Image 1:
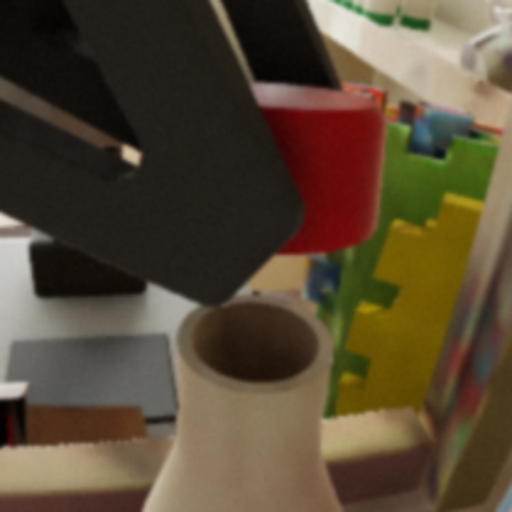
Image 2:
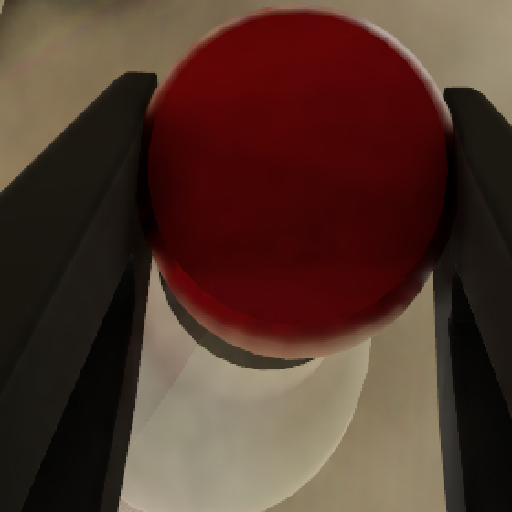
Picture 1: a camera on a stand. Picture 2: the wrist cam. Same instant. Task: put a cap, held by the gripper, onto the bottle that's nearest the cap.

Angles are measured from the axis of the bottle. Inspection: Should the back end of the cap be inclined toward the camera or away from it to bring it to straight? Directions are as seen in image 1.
The back end should be inclined 9° toward the camera.

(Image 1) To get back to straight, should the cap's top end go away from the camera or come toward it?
Toward

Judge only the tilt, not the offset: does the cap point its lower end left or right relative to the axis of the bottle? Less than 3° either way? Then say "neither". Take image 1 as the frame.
neither

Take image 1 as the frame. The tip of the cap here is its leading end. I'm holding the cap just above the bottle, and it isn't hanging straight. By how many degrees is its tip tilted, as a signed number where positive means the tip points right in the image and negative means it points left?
2°
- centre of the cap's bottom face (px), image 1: (270, 215)
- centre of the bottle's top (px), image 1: (255, 339)
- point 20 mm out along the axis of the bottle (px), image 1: (267, 205)
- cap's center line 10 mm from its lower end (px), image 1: (276, 131)
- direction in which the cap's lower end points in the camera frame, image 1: [-0.10, 0.94, 0.33]
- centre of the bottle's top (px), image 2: (268, 246)
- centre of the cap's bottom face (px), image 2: (296, 192)
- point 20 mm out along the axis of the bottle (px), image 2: (300, 195)
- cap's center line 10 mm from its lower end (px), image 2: (297, 171)
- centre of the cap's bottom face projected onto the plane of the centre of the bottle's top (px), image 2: (266, 241)
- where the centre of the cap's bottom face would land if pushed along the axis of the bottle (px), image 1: (259, 339)

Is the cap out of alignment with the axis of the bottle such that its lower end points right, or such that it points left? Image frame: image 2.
right

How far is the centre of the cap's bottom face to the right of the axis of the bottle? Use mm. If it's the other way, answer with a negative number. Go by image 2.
0

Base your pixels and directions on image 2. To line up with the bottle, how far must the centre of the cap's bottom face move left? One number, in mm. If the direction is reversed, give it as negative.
0
